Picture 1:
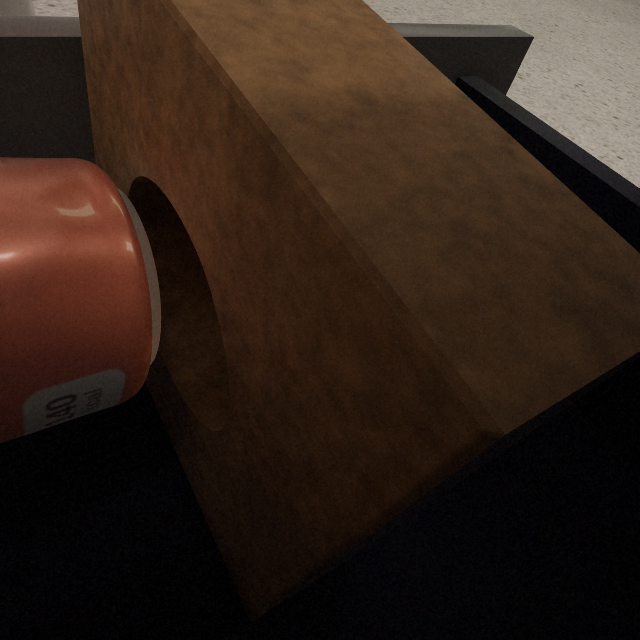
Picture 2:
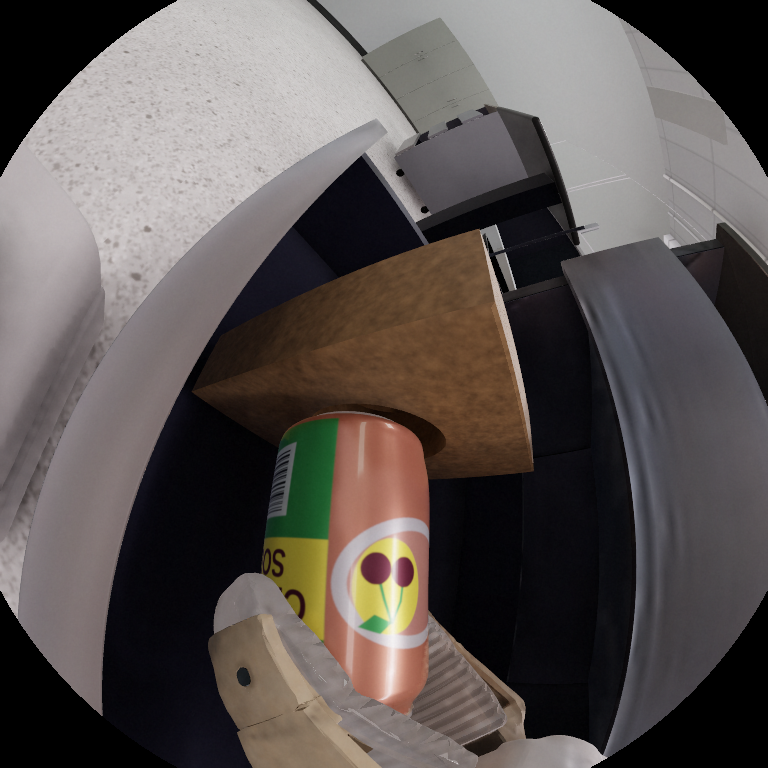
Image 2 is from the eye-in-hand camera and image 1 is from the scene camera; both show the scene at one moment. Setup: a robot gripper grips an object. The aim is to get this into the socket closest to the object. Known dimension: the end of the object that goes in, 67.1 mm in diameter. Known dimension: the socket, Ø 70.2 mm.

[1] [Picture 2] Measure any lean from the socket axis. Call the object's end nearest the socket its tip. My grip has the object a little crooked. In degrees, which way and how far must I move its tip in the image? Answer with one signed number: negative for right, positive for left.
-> -6.8°
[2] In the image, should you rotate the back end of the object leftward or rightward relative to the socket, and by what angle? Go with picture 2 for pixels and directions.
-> Leftward, 6.8°
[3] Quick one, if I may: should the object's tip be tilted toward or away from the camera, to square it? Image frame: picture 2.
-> Toward
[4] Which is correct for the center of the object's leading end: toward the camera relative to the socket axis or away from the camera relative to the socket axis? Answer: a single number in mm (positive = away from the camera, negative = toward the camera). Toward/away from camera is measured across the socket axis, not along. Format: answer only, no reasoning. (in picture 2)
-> -10.9
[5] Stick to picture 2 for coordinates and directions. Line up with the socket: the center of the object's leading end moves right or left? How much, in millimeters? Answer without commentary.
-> 11.5 mm right
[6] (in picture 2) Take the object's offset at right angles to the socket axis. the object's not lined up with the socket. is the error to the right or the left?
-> to the left
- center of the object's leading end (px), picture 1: (126, 279)
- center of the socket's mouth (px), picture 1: (172, 307)
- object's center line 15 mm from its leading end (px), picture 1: (68, 288)
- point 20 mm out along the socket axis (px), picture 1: (94, 329)
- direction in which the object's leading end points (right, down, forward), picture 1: [0.78, -0.20, 0.60]
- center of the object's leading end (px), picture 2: (353, 439)
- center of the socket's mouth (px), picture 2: (377, 438)
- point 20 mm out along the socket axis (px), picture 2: (371, 475)
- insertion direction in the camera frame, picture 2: [0.14, -0.83, 0.55]
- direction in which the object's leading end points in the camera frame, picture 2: [0.01, -0.80, 0.60]
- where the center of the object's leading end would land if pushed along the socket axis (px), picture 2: (356, 425)
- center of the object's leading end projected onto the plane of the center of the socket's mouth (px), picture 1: (151, 273)
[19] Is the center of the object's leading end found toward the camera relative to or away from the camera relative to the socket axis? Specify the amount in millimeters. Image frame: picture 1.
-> 11.8 mm away
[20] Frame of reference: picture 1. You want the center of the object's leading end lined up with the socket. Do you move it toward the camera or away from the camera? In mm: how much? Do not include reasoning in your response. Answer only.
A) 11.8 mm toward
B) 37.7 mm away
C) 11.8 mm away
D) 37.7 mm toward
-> A
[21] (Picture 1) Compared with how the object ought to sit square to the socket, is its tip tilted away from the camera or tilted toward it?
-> Away from the camera
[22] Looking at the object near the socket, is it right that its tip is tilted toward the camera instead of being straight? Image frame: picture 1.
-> No
